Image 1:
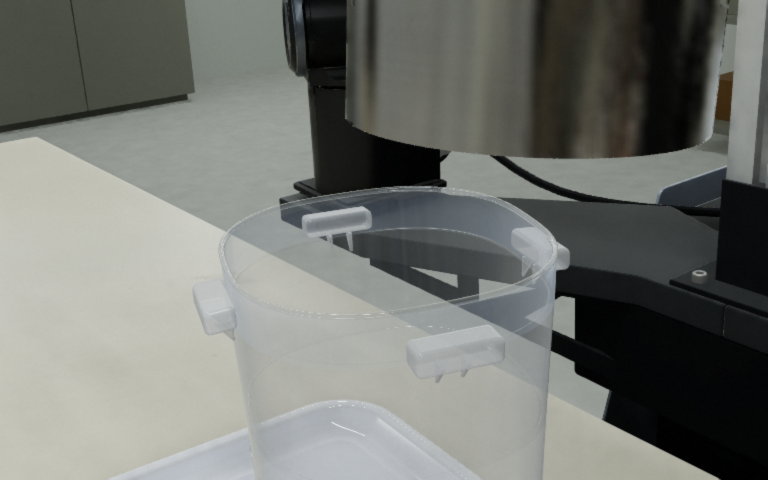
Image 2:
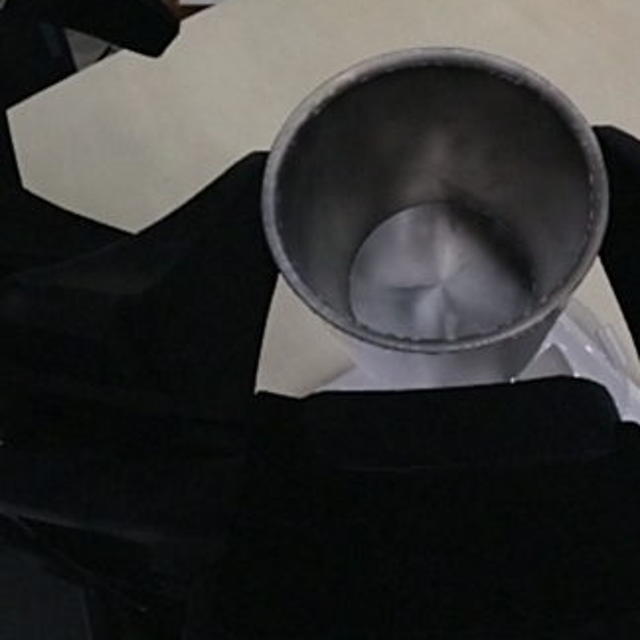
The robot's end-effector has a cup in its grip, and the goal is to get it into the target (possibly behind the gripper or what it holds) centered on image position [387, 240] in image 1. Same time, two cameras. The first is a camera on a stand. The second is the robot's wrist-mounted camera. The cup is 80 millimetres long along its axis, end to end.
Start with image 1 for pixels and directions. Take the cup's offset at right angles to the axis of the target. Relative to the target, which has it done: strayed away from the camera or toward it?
toward
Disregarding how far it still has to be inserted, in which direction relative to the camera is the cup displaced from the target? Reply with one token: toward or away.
toward
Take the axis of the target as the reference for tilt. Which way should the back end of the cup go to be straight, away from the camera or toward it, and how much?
Toward the camera, 2.8 degrees.
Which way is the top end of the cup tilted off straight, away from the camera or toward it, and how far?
Away from the camera, 2.8 degrees
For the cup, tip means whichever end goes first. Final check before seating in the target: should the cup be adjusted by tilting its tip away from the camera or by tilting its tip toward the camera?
It should be adjusted by tilting its tip 2.8° away from the camera.
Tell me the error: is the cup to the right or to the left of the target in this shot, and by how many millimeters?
To the right, 29.0 millimeters
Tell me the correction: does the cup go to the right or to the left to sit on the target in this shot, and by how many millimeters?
To the left, 29.0 millimeters
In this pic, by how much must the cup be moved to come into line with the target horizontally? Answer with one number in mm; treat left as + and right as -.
+29.0 mm
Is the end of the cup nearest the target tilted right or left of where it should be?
left
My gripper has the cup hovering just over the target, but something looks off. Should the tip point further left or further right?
Further right.
